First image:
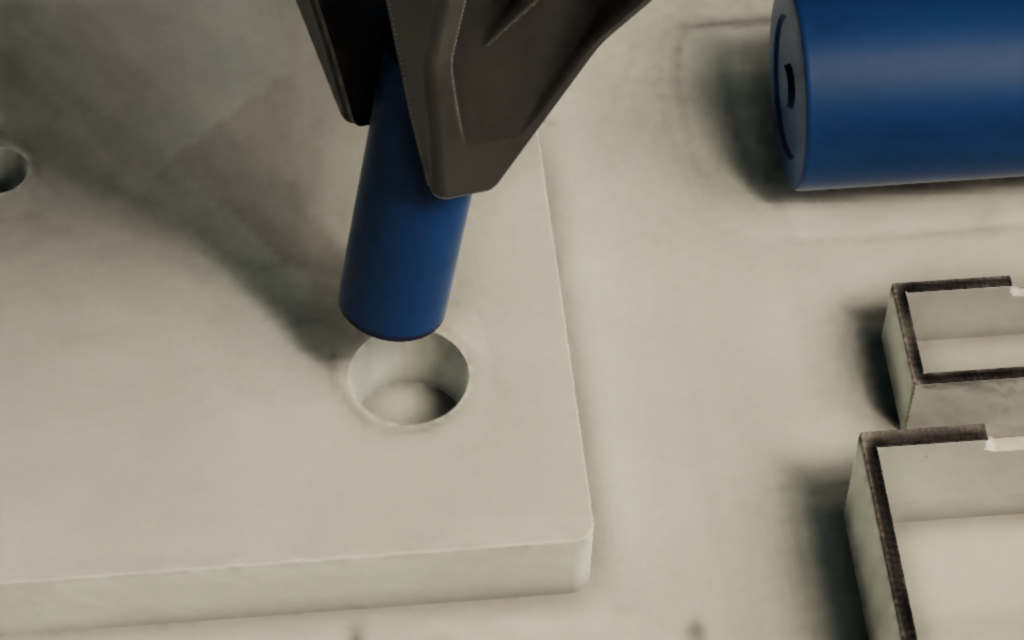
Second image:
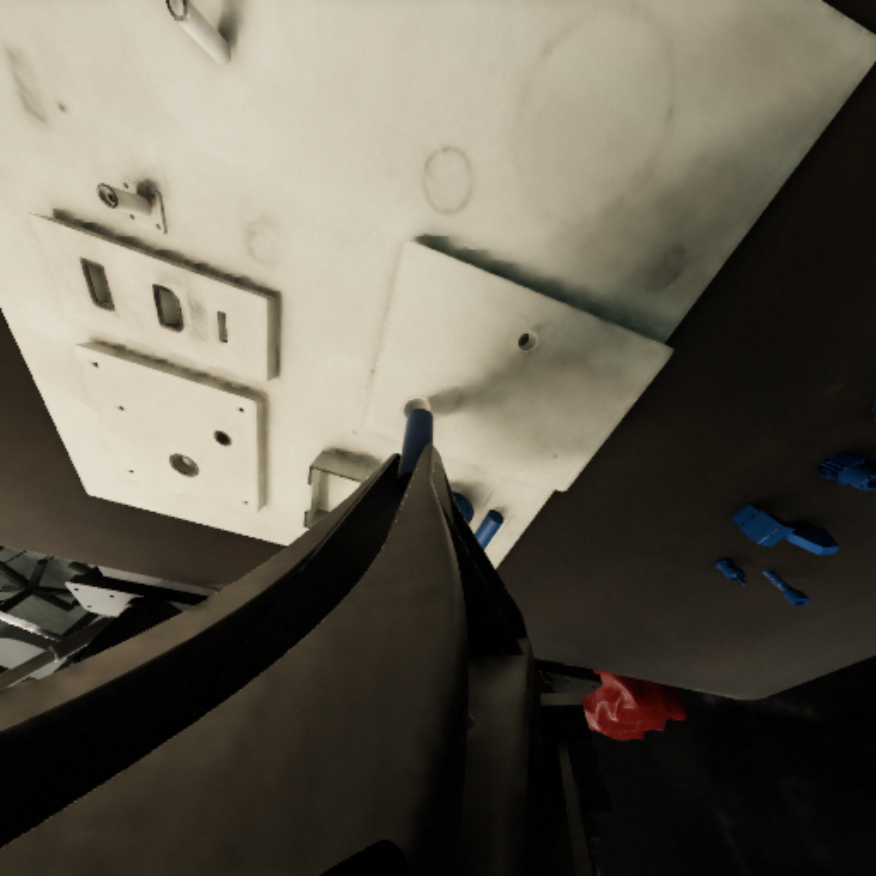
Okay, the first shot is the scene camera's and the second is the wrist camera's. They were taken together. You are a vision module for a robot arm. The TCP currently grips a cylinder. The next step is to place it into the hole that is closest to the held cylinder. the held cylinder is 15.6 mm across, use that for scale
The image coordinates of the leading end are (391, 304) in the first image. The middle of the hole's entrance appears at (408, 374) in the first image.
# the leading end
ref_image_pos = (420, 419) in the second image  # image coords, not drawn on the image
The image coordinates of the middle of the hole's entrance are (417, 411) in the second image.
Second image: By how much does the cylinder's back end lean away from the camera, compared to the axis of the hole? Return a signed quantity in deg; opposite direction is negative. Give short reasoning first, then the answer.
If it were straight, the cylinder would be seen about 26° from end-on
It's seen about 36° from end-on
Its back end leans 36 - 26 = 10° further from the camera, so its leading end points nearer to the camera
Answer: 10

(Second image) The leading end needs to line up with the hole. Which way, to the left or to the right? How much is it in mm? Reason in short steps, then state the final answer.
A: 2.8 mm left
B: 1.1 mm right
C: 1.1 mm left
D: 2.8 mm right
Leading end at (420, 419), hole at (417, 411)
Gap along the axis ≈ 13.6 mm
Pushed straight in, it lands at (422, 409)
Its miss has a component of 4.4 px to the right
Scale that way ≈ 1.6 px/mm
Offset = 4.4 / 1.6 = 2.8 mm
Answer: A

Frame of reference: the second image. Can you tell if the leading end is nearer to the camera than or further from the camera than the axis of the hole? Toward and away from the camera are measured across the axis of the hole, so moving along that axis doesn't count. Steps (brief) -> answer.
The second image: leading end at (420, 419), hole at (417, 411)
The first image: leading end at (391, 304), hole at (408, 374)
Let g be the gap along the axis, d the offset away from the second image's camera, and s the offset to the right in the second image
s ≈ 2.7 mm
In the second image it looks 3.7 mm out along the axis: 0.41 g + 0.91 d - 0.02 s = 3.7
In the first image it looks 10.0 mm out along the axis: 0.59 g + 0.09 d + 0.8 s = 10.0
Solving: g = 13.6 mm, d = -2.0 mm
Answer: Nearer

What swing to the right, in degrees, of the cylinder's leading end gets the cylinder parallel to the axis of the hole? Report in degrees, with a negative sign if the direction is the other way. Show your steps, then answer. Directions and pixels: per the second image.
Leading end at (420, 419)
30 mm back along its center line: (417, 454)
If it were straight, that would be at (412, 445)
The difference has a component of 7.0 px to the right
At about 2.07 px/mm, that's 7.0 / 2.07 = 3.4 mm
Its back end leans asin(3.4 / 30) = 7° that way, so its leading end points to the left
Answer: 7
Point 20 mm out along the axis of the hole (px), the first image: (408, 290)
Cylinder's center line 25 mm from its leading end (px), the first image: (417, 177)
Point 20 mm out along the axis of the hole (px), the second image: (413, 425)
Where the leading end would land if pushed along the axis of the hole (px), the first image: (392, 361)

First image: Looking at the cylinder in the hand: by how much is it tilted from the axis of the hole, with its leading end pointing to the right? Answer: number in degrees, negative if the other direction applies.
-9

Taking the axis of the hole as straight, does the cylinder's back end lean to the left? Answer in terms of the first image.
No
